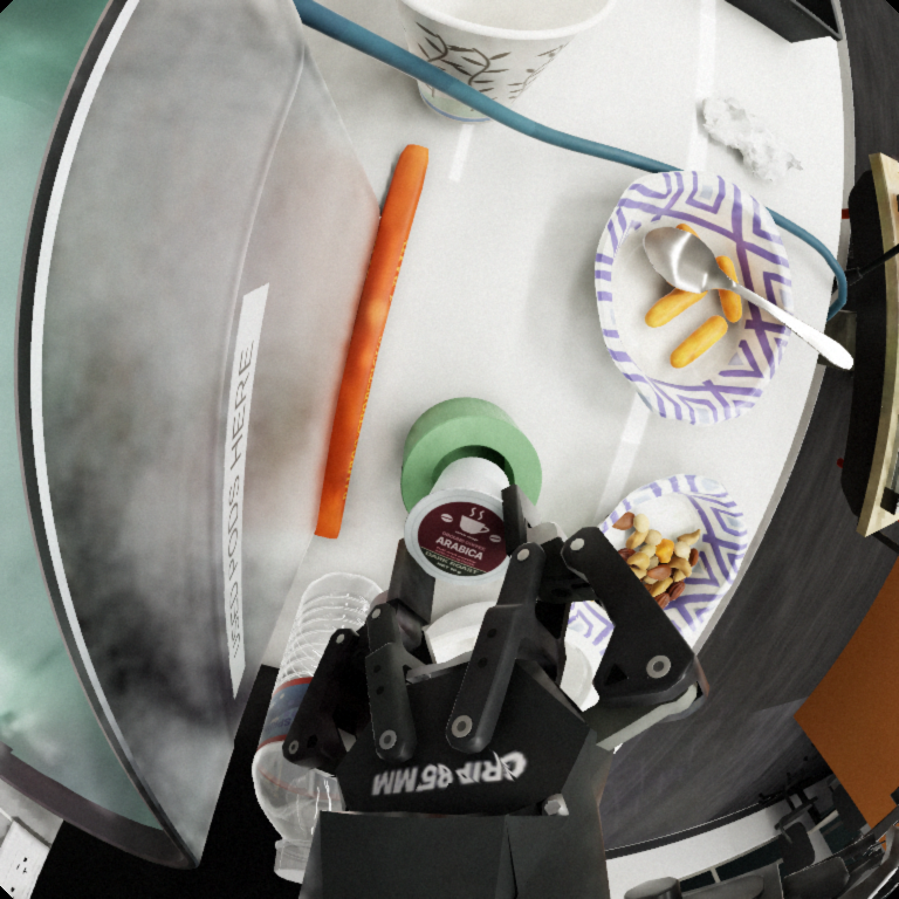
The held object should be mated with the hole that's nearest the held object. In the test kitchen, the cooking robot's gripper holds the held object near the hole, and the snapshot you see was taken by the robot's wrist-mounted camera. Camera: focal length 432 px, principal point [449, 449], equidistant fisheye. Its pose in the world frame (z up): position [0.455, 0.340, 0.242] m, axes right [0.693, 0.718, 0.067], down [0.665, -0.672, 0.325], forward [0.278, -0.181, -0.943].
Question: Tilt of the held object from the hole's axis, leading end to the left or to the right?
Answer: Right
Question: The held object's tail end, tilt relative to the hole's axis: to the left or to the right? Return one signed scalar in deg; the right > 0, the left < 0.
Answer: -12.9
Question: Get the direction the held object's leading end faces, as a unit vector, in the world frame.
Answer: [0.07, 0.22, -0.97]
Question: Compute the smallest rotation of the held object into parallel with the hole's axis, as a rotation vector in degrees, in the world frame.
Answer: [-12, 4, 0]
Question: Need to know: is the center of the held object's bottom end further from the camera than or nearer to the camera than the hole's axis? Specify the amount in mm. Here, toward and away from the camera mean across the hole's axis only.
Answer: Further, 0.1 mm
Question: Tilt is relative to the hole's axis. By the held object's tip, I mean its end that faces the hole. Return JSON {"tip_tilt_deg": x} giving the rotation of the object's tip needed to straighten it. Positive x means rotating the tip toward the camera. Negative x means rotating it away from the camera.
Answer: {"tip_tilt_deg": -2.2}
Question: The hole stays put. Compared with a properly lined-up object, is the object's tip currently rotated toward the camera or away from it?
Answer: The tip is rotated 2.2° toward the camera.
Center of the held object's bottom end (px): [473, 488]
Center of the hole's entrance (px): [472, 485]
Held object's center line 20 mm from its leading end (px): [470, 510]
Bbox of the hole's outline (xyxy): [430, 445, 514, 522]
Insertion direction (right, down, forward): [-0.07, -0.32, 0.94]
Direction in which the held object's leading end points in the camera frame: [0.14, -0.41, 0.90]
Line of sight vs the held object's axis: 30.1°
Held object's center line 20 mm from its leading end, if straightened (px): [479, 506]
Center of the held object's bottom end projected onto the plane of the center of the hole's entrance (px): [473, 485]
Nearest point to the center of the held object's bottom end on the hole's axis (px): [473, 488]
